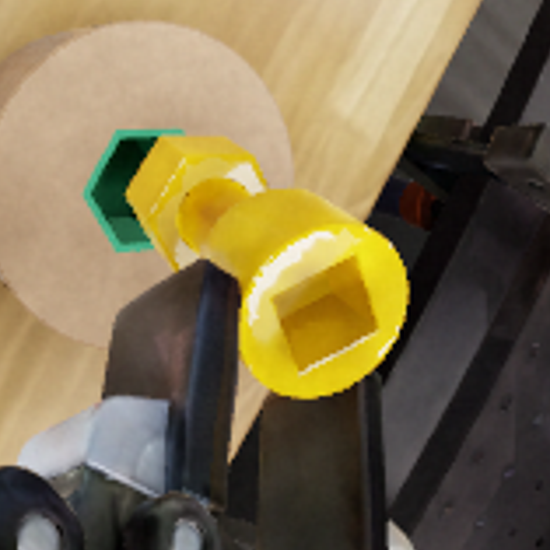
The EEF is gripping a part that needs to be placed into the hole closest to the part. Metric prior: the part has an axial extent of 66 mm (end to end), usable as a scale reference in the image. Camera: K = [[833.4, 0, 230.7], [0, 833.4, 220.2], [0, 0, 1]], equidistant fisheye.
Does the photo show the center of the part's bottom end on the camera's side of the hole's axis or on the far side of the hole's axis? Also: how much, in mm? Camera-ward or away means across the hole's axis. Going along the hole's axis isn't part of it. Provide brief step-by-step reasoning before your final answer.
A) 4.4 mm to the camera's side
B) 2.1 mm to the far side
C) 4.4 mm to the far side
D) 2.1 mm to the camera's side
Leading end at (188, 191), hole at (149, 190)
Gap along the axis ≈ 25.9 mm
Pushed straight in, it lands at (145, 177)
Its miss has a component of 7.8 px towards the camera
Scale that way ≈ 3.75 px/mm
Offset = 7.8 / 3.75 = 2.1 mm
So: D
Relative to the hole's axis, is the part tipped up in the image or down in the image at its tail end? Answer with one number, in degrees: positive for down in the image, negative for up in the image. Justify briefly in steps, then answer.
Leading end at (188, 191)
50 mm back along its center line: (282, 277)
If it were straight, that would be at (310, 232)
The difference has a component of 51.1 px down in the image
At about 6.06 px/mm, that's 51.1 / 6.06 = 8.4 mm
Its tail end leans asin(8.4 / 50) = 10° that way, so its leading end points up in the image
So: 10
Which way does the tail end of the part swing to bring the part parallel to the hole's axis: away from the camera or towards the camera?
Away
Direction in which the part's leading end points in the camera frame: [-0.36, -0.31, 0.88]
